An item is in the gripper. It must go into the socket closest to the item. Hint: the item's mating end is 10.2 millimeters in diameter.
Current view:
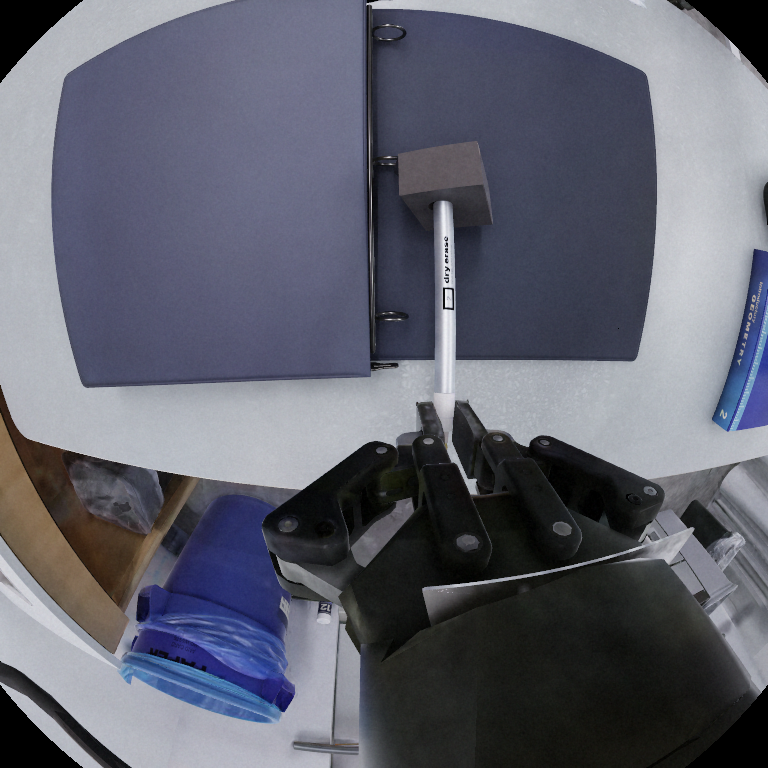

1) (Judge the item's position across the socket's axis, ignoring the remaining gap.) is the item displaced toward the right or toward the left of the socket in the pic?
toward the right

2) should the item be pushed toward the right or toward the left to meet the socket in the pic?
toward the left

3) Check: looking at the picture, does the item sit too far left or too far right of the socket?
Too far right

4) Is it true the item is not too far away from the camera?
Yes

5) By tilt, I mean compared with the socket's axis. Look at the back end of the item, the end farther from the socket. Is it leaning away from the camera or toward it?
Away

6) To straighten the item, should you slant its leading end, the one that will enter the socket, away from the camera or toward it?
away
